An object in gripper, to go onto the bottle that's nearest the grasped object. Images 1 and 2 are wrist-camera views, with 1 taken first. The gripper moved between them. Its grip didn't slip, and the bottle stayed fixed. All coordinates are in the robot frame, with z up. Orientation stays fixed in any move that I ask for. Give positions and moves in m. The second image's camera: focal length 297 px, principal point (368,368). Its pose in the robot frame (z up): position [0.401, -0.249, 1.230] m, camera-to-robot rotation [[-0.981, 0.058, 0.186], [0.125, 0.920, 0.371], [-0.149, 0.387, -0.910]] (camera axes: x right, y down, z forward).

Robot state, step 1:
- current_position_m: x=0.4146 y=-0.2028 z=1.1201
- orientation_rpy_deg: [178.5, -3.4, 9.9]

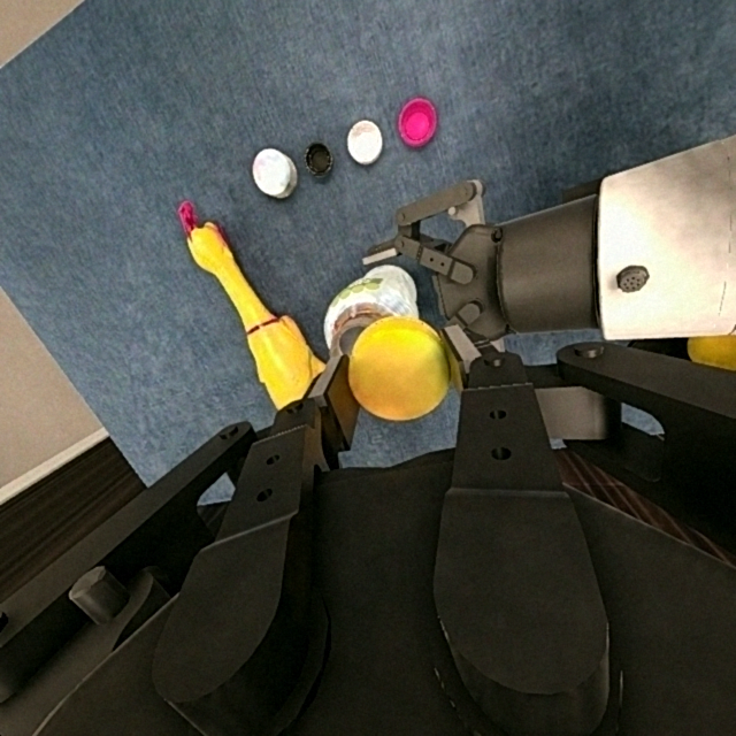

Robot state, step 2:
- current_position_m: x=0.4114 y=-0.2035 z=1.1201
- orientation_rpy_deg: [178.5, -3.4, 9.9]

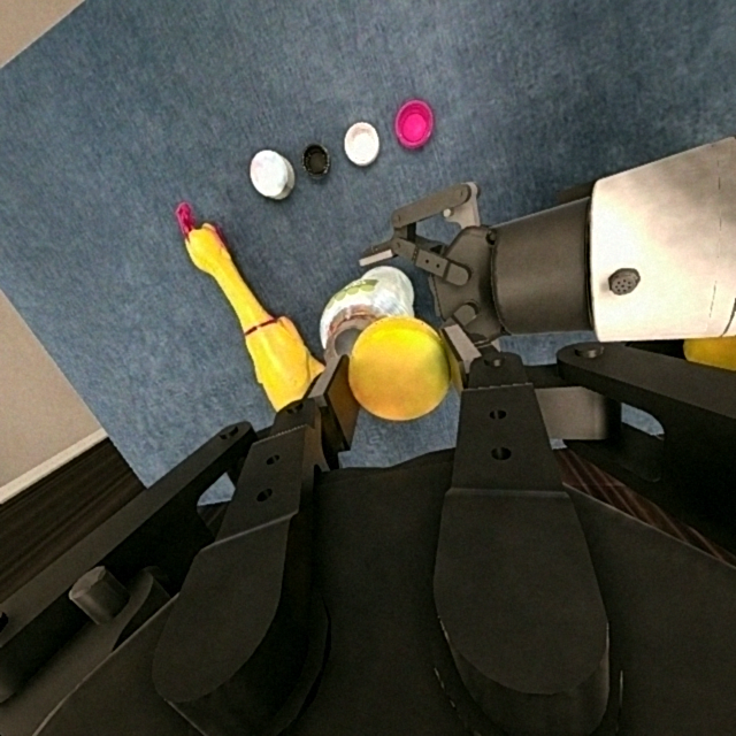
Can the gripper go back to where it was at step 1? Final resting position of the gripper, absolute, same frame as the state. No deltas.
x=0.4146 y=-0.2028 z=1.1201
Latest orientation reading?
[178.5, -3.4, 9.9]
